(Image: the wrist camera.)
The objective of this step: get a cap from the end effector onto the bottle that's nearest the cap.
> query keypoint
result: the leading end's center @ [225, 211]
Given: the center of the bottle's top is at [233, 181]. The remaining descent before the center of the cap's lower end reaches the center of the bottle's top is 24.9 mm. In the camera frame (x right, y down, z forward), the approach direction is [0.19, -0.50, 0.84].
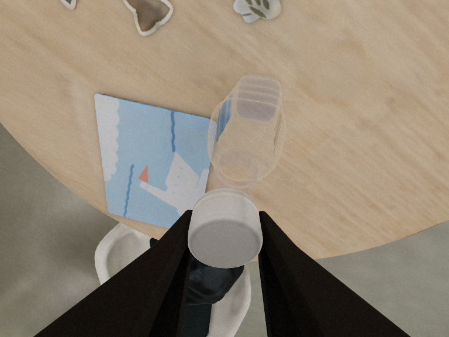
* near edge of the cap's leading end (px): [232, 186]
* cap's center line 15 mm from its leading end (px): [224, 234]
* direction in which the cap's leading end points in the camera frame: [0.02, -0.51, 0.86]
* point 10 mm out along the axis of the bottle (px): [230, 191]
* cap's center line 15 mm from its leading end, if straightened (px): [219, 234]
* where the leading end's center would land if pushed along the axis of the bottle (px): [233, 184]

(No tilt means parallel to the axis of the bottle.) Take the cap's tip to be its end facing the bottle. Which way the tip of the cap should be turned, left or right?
It should be turned to the right.

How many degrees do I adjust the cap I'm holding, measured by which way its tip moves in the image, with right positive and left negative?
9.7°

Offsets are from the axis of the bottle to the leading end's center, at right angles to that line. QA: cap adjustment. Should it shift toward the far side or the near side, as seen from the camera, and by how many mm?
Near side, 2.0 mm

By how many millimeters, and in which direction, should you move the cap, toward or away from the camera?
2.0 mm toward the camera
